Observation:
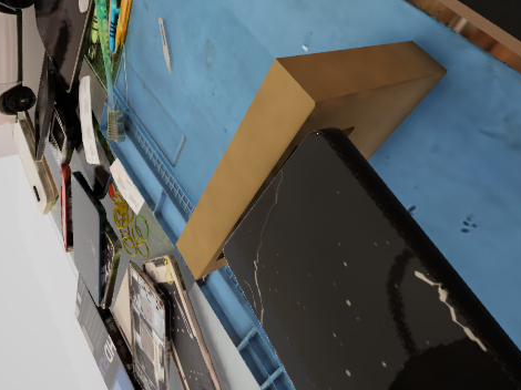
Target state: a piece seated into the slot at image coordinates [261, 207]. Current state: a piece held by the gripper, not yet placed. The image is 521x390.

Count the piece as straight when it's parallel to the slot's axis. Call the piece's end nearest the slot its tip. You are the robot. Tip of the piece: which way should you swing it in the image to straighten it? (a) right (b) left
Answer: b

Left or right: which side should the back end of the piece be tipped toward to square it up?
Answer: Right

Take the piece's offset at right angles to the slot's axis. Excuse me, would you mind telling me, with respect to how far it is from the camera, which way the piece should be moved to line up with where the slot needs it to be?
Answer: Farther from the camera

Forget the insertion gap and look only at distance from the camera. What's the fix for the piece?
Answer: Move it away from the camera.

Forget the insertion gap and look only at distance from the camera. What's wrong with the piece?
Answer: Too close to the camera.
